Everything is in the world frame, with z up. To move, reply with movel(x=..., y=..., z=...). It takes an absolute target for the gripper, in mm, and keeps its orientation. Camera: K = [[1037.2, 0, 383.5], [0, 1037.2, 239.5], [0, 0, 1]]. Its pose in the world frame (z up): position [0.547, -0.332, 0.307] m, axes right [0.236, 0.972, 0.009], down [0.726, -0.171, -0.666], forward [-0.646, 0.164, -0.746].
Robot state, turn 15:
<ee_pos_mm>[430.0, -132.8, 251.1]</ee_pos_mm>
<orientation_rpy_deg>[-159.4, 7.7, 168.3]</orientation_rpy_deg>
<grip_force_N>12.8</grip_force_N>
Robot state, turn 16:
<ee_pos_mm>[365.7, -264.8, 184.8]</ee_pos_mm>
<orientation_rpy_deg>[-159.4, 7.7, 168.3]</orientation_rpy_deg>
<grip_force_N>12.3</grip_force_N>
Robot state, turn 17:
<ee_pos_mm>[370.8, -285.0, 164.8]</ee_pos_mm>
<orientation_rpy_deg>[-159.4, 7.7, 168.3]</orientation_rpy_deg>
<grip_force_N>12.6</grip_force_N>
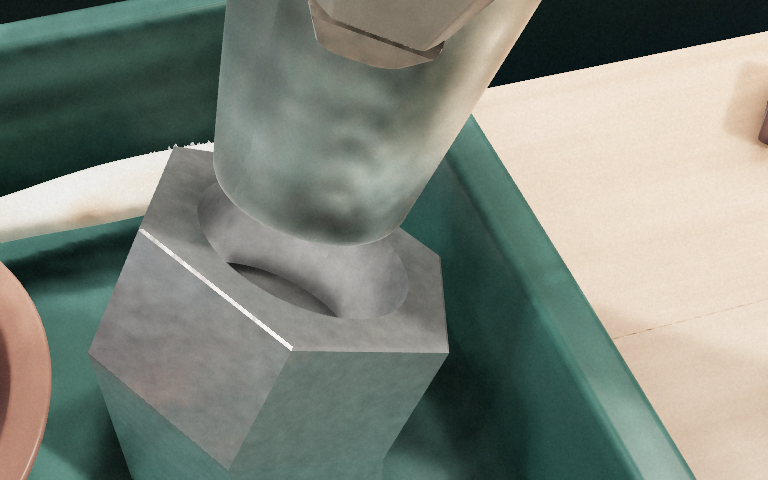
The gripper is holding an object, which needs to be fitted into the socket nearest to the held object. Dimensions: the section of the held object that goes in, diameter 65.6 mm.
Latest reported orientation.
[-159.4, 7.7, 168.3]
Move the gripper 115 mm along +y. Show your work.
Now at [370.8, -285.0, 164.8]
Move by [0.0, 115.0, 0.0]
x: 370.8 + 0.0 = 370.8
y: -285.0 + 115.0 = -170.0
z: 164.8 + 0.0 = 164.8
Answer: movel(x=370.8, y=-170.0, z=164.8)
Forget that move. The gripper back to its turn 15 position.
movel(x=430.0, y=-132.8, z=251.1)
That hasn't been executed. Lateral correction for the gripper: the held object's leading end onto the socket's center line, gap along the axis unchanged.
movel(x=371.8, y=-279.2, z=161.8)
